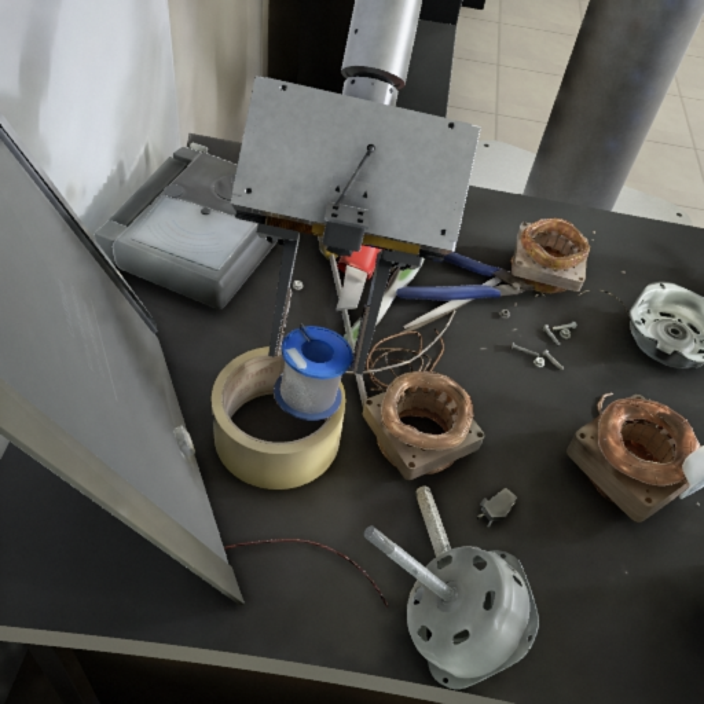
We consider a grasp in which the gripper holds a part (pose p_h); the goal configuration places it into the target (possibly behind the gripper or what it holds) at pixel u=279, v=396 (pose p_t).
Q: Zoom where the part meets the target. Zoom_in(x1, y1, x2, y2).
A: zoom_in(110, 230, 420, 540)
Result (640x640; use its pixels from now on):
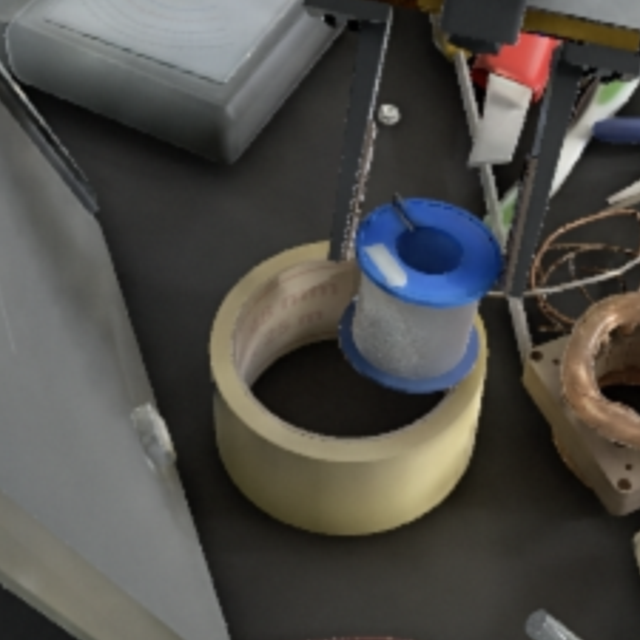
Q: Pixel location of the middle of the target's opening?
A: [350, 344]
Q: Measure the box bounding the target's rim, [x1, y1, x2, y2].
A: [235, 258, 462, 438]
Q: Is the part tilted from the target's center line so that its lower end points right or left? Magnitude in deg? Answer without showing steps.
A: Left, 5°
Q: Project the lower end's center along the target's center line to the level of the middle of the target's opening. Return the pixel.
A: [407, 352]
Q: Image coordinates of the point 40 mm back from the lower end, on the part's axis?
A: [427, 258]
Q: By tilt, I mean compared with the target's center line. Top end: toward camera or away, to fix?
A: toward
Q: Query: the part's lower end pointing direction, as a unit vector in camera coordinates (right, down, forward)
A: [-0.20, 0.71, 0.67]
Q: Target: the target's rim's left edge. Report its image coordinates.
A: [235, 336]
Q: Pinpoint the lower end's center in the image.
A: [408, 339]
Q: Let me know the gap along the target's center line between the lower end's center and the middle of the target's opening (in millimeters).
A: 7.5 mm
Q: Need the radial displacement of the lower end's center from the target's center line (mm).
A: 20.5 mm
